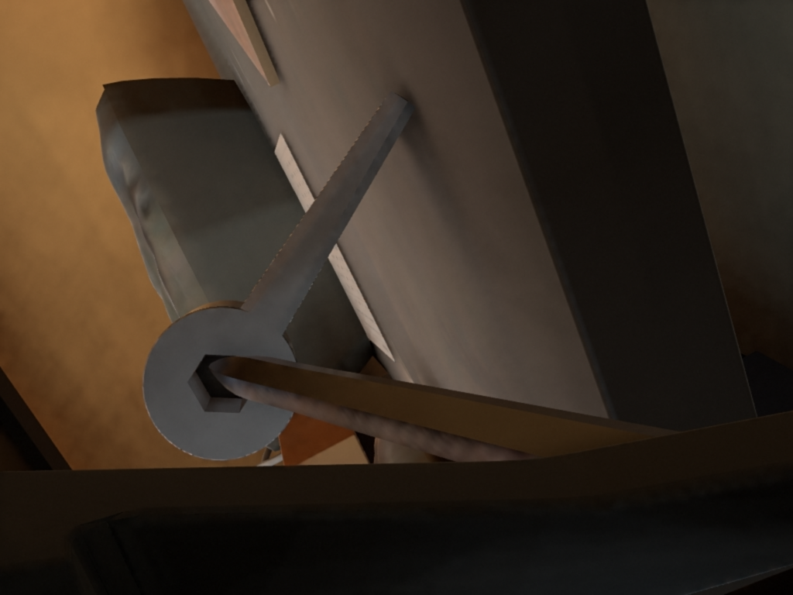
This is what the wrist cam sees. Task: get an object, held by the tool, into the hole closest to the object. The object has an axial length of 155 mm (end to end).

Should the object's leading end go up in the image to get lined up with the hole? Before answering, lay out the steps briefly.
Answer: Leading end at (212, 366), hole at (222, 383)
Gap along the axis ≈ 12.2 mm
Pushed straight in, it lands at (215, 360)
Its miss has a component of 23.8 px up in the image
Scale that way ≈ 4.61 px/mm
Offset = 23.8 / 4.61 = 5.2 mm
=> no
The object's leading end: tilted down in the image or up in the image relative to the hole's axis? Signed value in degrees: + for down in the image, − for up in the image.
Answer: 1
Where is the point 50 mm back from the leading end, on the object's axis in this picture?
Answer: (328, 394)
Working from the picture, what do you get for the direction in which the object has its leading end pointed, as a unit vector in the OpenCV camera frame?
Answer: [-0.53, -0.01, 0.84]
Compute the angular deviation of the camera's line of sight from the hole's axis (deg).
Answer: 8 degrees
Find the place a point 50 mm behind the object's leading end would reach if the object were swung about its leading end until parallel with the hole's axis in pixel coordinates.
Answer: (190, 408)
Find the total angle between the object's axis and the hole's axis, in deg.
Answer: 24 degrees
